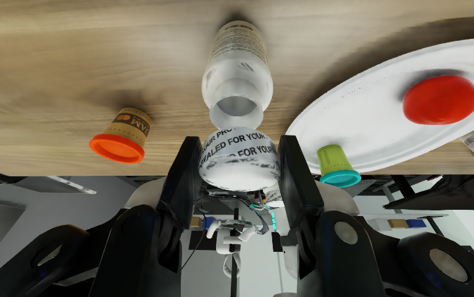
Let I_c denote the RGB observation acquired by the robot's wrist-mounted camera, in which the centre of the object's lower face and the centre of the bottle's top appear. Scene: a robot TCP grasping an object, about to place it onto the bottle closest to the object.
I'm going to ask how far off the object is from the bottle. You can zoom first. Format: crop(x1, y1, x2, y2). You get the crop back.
crop(160, 60, 290, 190)
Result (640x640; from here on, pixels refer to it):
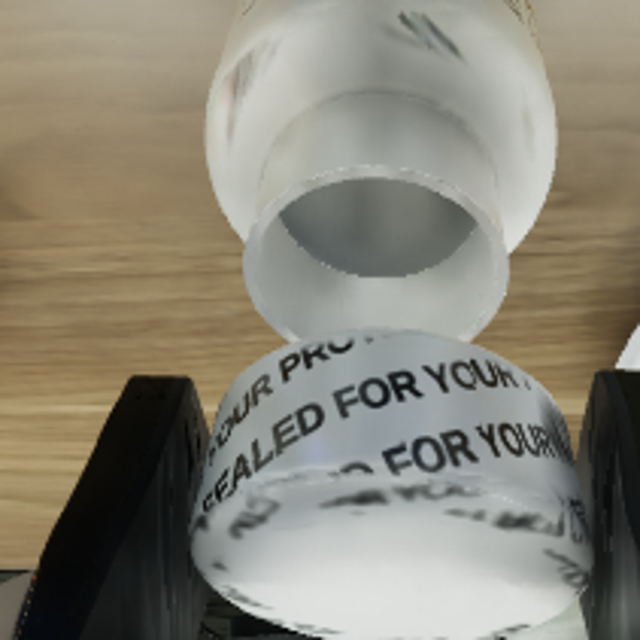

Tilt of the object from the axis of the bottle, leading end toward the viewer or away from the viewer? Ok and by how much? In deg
1° away

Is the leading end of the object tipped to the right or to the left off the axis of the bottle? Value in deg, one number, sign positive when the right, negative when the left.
1

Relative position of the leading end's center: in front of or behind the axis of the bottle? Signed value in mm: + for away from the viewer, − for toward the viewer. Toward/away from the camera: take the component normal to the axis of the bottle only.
7.0

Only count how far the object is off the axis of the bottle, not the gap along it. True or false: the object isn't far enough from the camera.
False

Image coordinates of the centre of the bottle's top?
[375, 283]

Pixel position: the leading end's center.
[391, 441]

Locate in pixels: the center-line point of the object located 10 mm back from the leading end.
[388, 521]

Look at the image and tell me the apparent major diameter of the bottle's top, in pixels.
268

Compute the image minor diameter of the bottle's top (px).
201

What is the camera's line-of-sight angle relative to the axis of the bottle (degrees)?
44

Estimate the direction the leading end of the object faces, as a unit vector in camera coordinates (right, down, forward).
[0.04, -0.81, 0.59]

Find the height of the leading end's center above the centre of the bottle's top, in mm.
17.4

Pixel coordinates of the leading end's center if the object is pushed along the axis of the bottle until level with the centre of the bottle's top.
[392, 325]

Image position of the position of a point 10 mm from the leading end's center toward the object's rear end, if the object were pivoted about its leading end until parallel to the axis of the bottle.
[390, 522]
